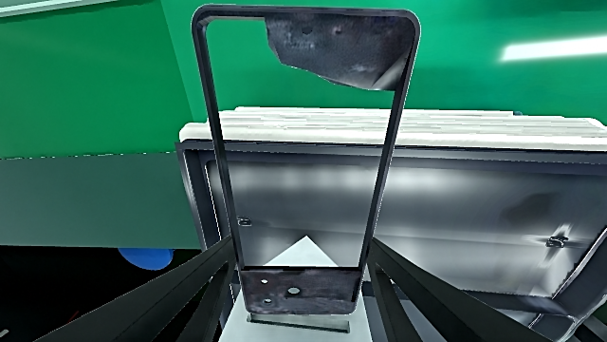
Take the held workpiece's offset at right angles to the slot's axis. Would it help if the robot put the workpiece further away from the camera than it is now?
Yes
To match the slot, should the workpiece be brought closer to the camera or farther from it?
Farther
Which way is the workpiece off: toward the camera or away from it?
Toward the camera, 3 mm.
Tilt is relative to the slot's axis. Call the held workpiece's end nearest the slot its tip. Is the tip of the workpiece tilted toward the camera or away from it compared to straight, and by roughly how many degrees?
Away from the camera, 3°
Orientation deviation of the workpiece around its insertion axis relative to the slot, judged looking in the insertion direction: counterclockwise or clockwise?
counterclockwise
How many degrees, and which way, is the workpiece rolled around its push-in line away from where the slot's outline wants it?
5° counterclockwise.
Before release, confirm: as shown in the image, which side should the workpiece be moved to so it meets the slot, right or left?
Left
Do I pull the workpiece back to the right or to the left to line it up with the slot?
left
